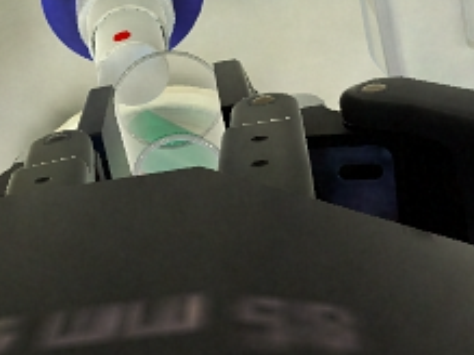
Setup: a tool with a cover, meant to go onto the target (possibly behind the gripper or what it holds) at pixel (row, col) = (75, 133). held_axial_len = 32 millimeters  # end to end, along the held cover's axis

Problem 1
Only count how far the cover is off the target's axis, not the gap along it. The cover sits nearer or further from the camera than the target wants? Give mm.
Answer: Further, 4 mm.
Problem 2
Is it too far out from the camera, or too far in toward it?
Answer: Too far out from the camera, 4 mm.
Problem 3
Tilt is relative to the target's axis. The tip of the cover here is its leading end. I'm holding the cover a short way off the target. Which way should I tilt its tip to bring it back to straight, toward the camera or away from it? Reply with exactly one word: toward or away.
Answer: toward
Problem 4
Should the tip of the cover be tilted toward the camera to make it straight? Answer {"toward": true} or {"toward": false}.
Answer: {"toward": true}
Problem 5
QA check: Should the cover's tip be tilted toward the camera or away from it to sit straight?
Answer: The tip should be tilted 2° toward the camera.
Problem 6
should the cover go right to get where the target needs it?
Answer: no
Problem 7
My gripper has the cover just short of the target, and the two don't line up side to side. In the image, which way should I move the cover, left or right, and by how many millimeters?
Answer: Left, 7 mm
